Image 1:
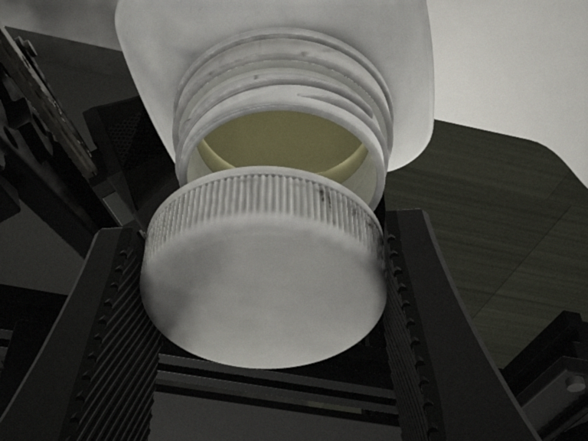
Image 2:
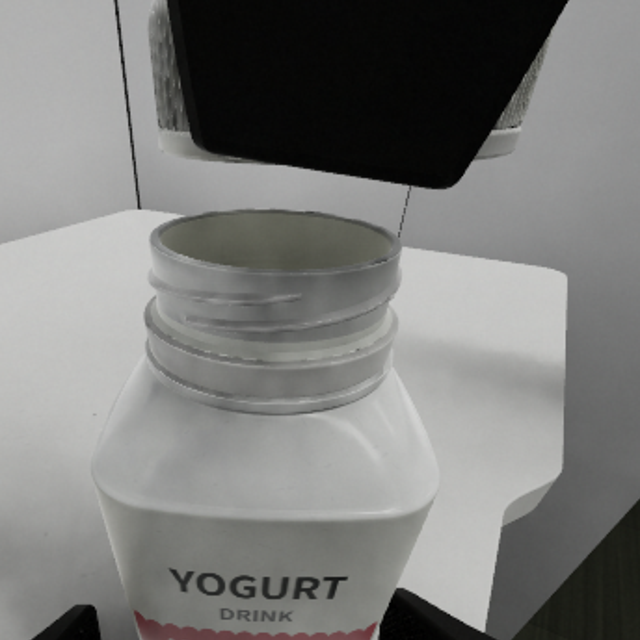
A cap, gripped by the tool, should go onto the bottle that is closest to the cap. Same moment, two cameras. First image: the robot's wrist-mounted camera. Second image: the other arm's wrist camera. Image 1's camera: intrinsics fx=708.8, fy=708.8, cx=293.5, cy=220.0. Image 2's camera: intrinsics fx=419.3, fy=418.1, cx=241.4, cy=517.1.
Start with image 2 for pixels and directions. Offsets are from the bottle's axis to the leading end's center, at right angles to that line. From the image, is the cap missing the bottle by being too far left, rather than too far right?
No
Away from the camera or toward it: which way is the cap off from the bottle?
toward
